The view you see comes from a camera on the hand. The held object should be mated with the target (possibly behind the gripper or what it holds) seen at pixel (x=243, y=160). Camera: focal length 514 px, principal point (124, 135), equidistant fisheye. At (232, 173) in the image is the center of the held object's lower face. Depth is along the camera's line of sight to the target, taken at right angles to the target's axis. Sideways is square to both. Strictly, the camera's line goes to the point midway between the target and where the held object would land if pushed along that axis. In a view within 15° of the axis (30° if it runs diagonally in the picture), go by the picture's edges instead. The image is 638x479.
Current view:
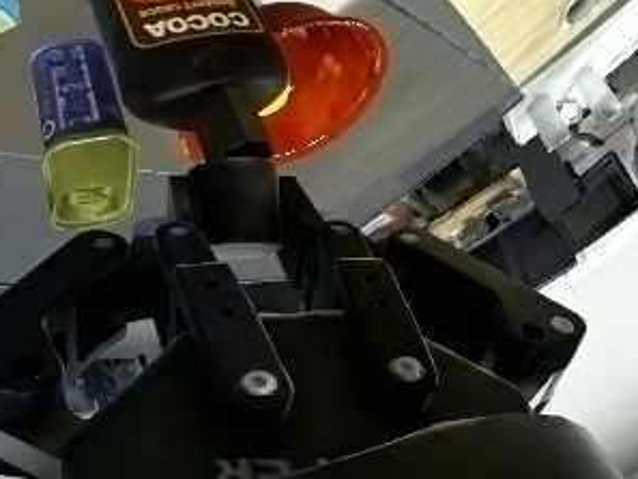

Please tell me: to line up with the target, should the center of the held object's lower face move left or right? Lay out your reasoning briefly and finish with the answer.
Leading end at (232, 173), target at (243, 160)
Gap along the axis ≈ 6.1 mm
Pushed straight on, it lands at (226, 158)
Its miss has a component of 15.0 px left
Scale that way ≈ 2.93 px/mm
Offset = 15.0 / 2.93 = 5.1 mm
So: Right

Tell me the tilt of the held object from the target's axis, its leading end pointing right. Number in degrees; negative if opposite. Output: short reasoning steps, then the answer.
Leading end at (232, 173)
20 mm back along its center line: (234, 232)
If it were straight, that would be at (252, 225)
The difference has a component of 19.6 px left
At about 3.17 px/mm, that's 19.6 / 3.17 = 6.2 mm
Its tail end leans asin(6.2 / 20) = 18° that way, so its leading end points right
So: +18

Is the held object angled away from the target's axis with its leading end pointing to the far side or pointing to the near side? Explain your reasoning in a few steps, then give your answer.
If it were straight, the held object would be seen about 63° from end-on
It's seen about 70° from end-on
Its tail end leans 70 - 63 = 7° to the far side, so its leading end points to the near side
So: Near side

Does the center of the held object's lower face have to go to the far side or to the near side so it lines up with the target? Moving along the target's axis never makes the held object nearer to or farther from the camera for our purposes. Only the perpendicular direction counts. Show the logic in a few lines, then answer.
Leading end at (232, 173), target at (243, 160)
Gap along the axis ≈ 6.1 mm
Pushed straight on, it lands at (226, 158)
Its miss has a component of 8.8 px to the near side
Scale that way ≈ 1.41 px/mm
Offset = 8.8 / 1.41 = 6.2 mm
So: Far side
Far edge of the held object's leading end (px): (239, 186)
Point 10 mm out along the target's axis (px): (253, 184)
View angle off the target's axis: 62°
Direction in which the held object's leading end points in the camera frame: [0.03, -0.91, 0.41]
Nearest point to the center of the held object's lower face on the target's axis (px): (249, 174)
